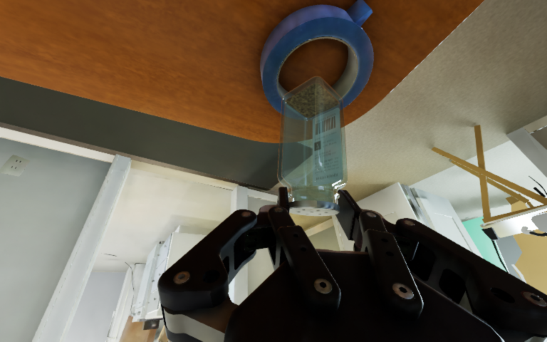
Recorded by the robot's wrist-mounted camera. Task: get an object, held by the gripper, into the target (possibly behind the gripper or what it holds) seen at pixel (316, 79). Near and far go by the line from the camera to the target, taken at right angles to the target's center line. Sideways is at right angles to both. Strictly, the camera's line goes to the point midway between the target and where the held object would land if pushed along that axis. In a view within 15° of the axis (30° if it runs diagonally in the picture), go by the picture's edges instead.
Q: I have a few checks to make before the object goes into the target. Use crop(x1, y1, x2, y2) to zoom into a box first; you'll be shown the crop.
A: crop(160, 0, 470, 310)
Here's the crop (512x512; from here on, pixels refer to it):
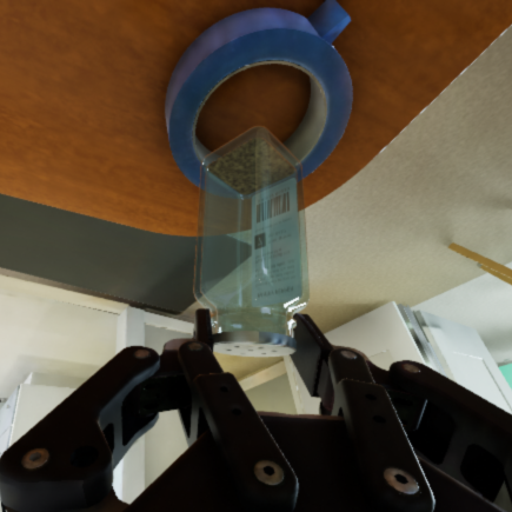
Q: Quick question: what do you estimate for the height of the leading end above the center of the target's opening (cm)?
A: 2.66
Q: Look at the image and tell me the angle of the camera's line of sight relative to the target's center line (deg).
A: 36
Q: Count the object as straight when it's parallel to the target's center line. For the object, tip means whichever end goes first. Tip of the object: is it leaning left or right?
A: Right.
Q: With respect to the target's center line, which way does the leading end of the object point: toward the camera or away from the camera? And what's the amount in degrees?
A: 10° toward
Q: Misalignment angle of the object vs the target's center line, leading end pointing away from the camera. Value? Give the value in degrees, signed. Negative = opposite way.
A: -10
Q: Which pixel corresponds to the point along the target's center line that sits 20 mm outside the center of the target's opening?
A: (265, 152)
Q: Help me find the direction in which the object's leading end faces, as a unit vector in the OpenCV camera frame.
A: [0.07, -0.94, 0.34]
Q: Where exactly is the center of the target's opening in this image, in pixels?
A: (258, 132)
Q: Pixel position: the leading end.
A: (251, 161)
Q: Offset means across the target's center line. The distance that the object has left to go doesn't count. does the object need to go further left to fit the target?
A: no
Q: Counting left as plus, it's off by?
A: 8.8 mm
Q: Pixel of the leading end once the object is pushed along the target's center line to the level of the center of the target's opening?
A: (242, 133)
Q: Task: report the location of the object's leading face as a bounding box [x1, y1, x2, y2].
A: [198, 119, 304, 192]
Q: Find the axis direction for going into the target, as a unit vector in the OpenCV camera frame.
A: [-0.08, -0.83, 0.56]
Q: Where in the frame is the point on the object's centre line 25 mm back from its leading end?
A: (250, 199)
